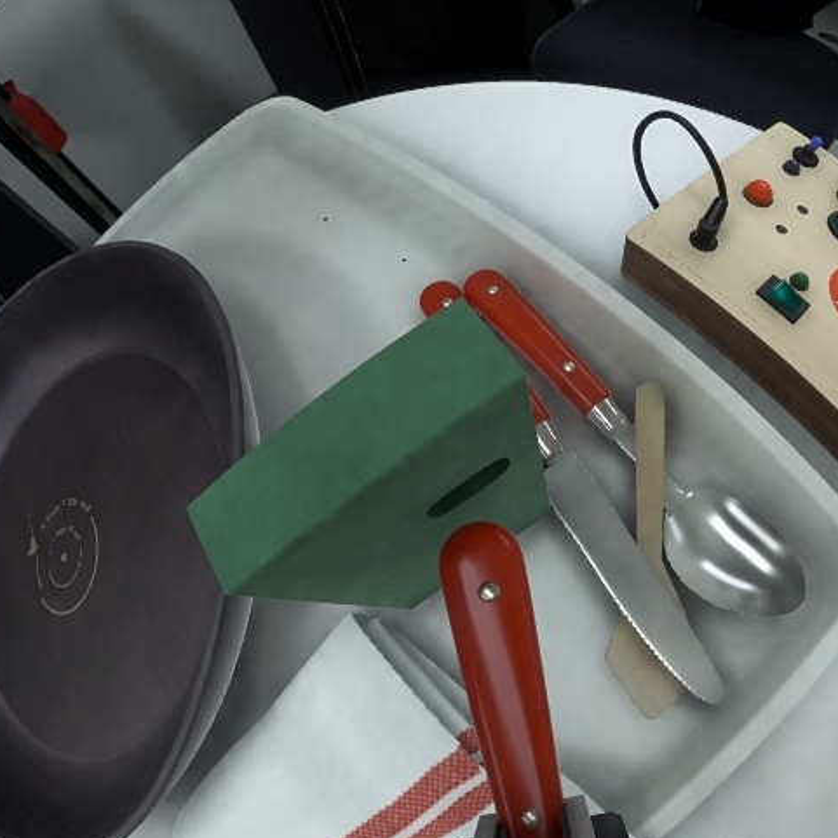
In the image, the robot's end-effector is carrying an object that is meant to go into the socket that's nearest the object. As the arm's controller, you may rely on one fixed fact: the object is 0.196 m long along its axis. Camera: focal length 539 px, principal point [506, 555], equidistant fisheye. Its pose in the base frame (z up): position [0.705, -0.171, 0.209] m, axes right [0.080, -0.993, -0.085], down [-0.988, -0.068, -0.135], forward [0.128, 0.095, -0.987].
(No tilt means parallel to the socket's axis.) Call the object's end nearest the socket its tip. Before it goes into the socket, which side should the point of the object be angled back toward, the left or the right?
It should be angled back toward the left.

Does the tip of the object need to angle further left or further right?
Further left

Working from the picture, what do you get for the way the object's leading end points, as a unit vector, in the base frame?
[0.96, 0.28, -0.04]

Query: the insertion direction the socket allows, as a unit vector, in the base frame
[0.78, 0.63, 0.00]
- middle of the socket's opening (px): [469, 488]
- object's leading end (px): [473, 523]
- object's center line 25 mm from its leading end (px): [494, 631]
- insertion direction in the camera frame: [-0.56, -0.81, 0.16]
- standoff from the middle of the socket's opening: 7 mm
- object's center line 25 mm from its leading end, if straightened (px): [535, 614]
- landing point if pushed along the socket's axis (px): [457, 499]
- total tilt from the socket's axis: 23 degrees
